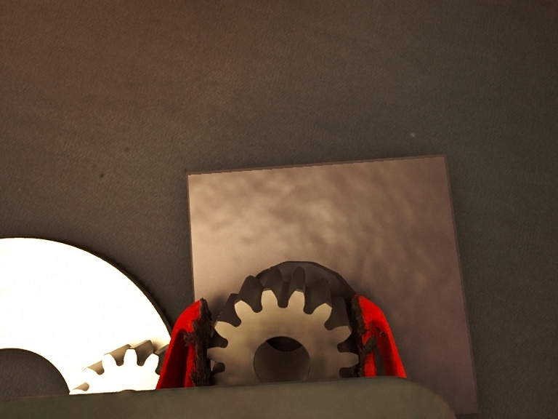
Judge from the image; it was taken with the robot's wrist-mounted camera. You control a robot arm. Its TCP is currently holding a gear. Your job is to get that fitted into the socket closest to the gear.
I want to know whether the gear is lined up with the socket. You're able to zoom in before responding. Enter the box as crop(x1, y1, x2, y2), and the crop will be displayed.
crop(90, 109, 400, 419)
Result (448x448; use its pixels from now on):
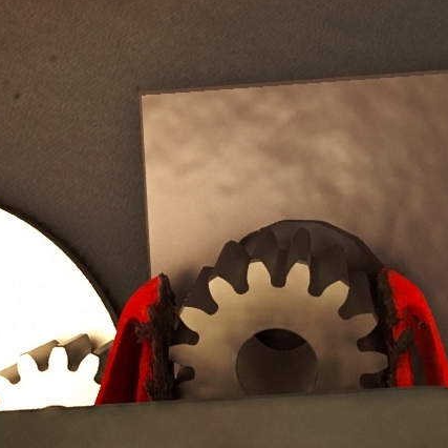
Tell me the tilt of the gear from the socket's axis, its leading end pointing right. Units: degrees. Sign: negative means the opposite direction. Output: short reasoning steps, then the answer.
Leading end at (282, 317)
20 mm back along its center line: (278, 355)
If it were straight, that would be at (287, 327)
The difference has a component of 9.0 px left
At about 5.1 px/mm, that's 9.0 / 5.1 = 1.8 mm
Its tail end leans asin(1.8 / 20) = 5° that way, so its leading end points right
=> 5
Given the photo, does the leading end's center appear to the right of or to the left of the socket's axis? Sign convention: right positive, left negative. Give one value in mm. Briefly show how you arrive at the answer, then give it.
Leading end at (282, 317), socket at (301, 317)
Gap along the axis ≈ 8.1 mm
Pushed straight in, it lands at (281, 314)
Its miss has a component of 20.2 px left
Scale that way ≈ 4.23 px/mm
Offset = 20.2 / 4.23 = 4.8 mm
=> -4.8
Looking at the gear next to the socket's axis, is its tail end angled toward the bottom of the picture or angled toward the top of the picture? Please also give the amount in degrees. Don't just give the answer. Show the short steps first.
Leading end at (282, 317)
20 mm back along its center line: (278, 355)
If it were straight, that would be at (287, 327)
The difference has a component of 28.4 px toward the bottom of the picture
At about 5.28 px/mm, that's 28.4 / 5.28 = 5.4 mm
Its tail end leans asin(5.4 / 20) = 16° that way, so its leading end points toward the top of the picture
=> Down, 16 degrees
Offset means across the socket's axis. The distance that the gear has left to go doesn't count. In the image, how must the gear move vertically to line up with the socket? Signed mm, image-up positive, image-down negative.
-0.8 mm
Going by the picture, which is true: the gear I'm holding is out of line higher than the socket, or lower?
higher
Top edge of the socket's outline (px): (301, 218)
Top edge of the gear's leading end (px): (281, 225)
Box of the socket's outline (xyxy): [203, 219, 397, 419]
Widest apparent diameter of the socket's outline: 201 px
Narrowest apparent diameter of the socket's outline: 194 px
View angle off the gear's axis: 21 degrees
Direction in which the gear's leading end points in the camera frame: [0.06, -0.13, 0.99]
